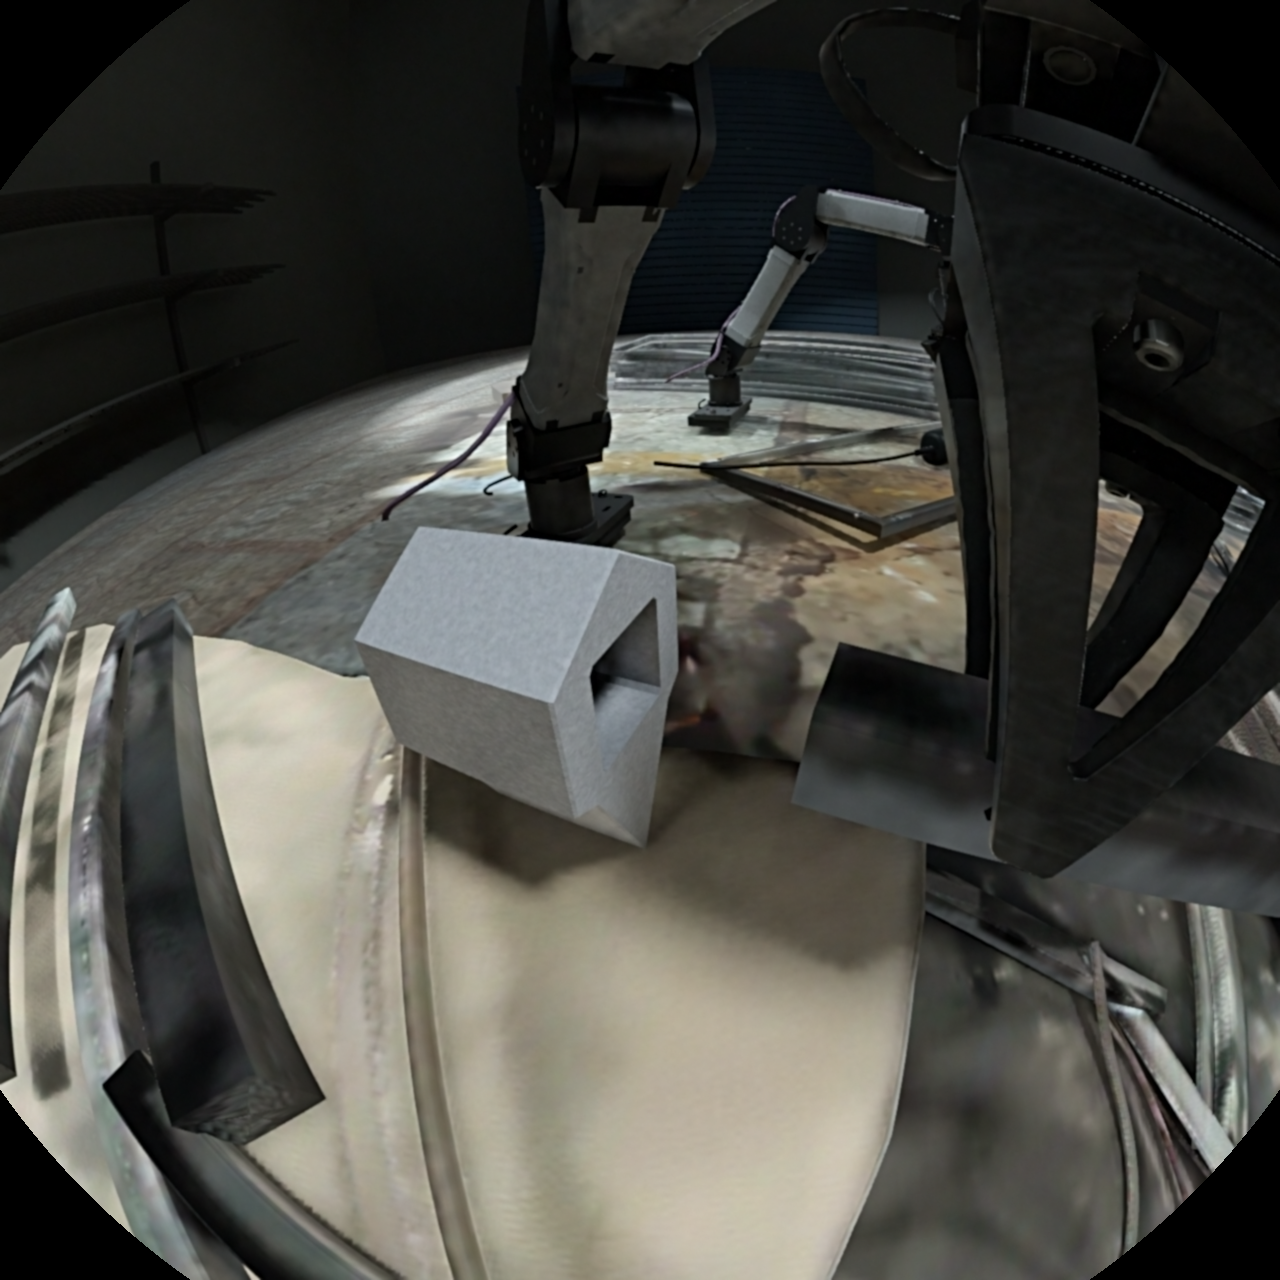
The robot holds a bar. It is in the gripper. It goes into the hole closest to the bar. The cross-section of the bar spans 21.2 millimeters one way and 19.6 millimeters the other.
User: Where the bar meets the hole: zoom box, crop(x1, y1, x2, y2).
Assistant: crop(500, 430, 1070, 1000)
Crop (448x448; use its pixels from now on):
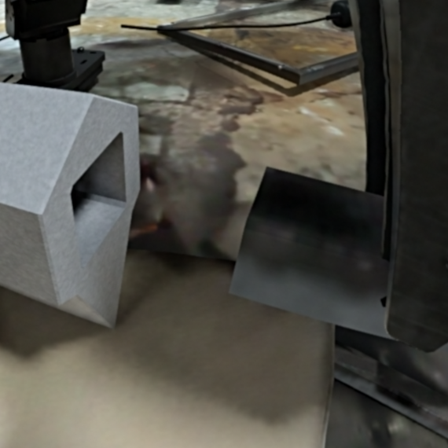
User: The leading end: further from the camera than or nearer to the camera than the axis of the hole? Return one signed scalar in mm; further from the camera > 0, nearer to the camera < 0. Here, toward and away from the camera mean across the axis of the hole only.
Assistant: 7
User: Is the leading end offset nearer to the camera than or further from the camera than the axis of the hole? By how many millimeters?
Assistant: 7 mm further
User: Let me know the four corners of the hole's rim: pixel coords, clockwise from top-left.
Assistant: [122, 128], [126, 205], [81, 271], [69, 188]
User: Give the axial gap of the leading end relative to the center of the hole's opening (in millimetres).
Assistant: 30
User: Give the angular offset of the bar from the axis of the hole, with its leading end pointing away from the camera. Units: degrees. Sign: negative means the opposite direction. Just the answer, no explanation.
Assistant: 1
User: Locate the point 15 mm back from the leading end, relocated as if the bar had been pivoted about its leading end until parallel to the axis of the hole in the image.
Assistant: [318, 244]
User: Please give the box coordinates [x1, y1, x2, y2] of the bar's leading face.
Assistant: [227, 163, 267, 296]
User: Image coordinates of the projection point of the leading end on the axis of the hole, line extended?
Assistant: [246, 233]
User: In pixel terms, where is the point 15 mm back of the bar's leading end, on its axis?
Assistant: [317, 248]
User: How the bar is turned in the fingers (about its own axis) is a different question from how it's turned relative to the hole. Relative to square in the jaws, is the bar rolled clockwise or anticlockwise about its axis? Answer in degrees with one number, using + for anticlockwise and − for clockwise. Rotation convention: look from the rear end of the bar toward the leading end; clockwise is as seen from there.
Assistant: 21
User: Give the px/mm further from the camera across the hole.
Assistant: 1.8
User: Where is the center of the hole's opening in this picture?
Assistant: [102, 198]
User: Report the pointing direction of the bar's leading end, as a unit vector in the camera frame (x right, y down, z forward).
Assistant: [-0.88, -0.24, 0.41]
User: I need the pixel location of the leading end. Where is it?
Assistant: [249, 228]
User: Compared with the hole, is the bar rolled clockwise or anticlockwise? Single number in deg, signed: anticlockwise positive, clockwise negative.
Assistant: -1
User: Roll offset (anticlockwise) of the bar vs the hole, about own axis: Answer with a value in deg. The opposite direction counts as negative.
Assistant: -1
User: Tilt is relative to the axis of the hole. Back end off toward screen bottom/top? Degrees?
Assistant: Toward screen bottom, 3°
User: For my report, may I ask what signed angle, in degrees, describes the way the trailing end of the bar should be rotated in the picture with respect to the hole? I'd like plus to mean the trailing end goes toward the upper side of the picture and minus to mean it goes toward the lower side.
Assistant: +3°
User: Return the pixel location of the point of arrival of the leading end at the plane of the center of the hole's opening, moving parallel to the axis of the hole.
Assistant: [115, 197]
